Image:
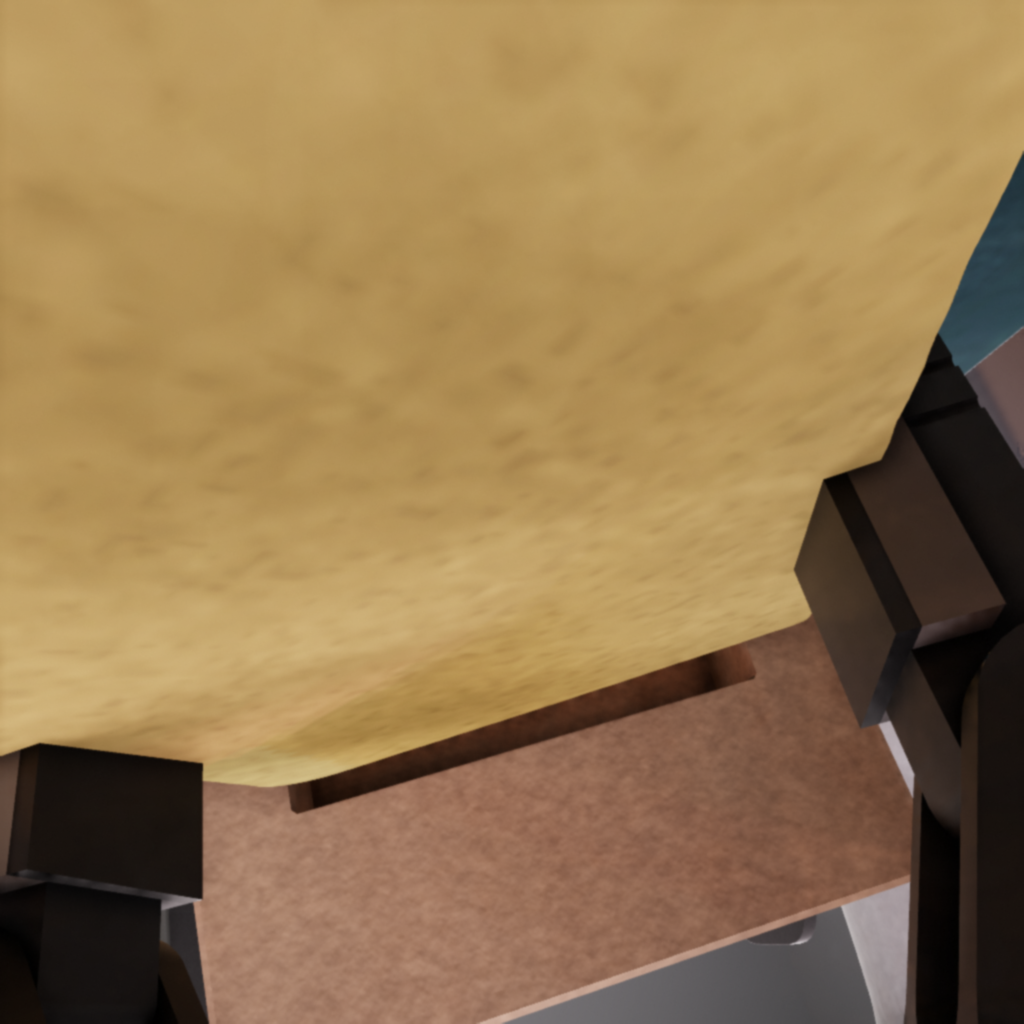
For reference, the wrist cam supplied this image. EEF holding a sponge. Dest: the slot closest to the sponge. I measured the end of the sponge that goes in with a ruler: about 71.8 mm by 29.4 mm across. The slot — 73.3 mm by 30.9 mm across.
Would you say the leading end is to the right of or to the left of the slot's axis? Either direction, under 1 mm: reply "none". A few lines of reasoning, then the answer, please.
Leading end at (517, 599), slot at (510, 644)
Gap along the axis ≈ 20.6 mm
Pushed straight in, it lands at (511, 643)
Its miss has a component of 0.7 px to the right
Scale that way ≈ 6.48 px/mm
Offset = 0.7 / 6.48 = 0.1 mm
Answer: none
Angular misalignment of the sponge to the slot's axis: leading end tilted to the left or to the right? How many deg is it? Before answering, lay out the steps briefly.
Leading end at (517, 599)
50 mm back along its center line: (392, 445)
If it were straight, that would be at (544, 395)
The difference has a component of 143.6 px to the left
At about 12.59 px/mm, that's 143.6 / 12.59 = 11.4 mm
Its rear end leans asin(11.4 / 50) = 13° that way, so its leading end points to the right
Answer: Right, 13°
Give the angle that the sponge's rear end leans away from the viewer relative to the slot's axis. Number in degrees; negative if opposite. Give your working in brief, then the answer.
Leading end at (517, 599)
50 mm back along its center line: (392, 445)
If it were straight, that would be at (544, 395)
The difference has a component of 59.1 px toward the viewer
At about 10.93 px/mm, that's 59.1 / 10.93 = 5.4 mm
Its rear end leans asin(5.4 / 50) = 6° that way, so its leading end points away from the viewer
Answer: -6
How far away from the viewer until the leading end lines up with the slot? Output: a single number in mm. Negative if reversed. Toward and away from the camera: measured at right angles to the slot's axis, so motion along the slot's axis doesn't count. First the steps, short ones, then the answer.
Leading end at (517, 599), slot at (510, 644)
Gap along the axis ≈ 20.6 mm
Pushed straight in, it lands at (511, 643)
Its miss has a component of 1.0 px away from the viewer
Scale that way ≈ 6.3 px/mm
Offset = 1.0 / 6.3 = 0.2 mm
Answer: -0.2
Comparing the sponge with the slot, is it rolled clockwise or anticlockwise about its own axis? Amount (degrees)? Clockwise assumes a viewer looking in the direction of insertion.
Clockwise, 1°
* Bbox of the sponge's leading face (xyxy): [291, 442, 795, 771]
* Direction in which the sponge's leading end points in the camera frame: [0.20, 0.34, 0.92]
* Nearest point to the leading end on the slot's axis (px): (516, 600)
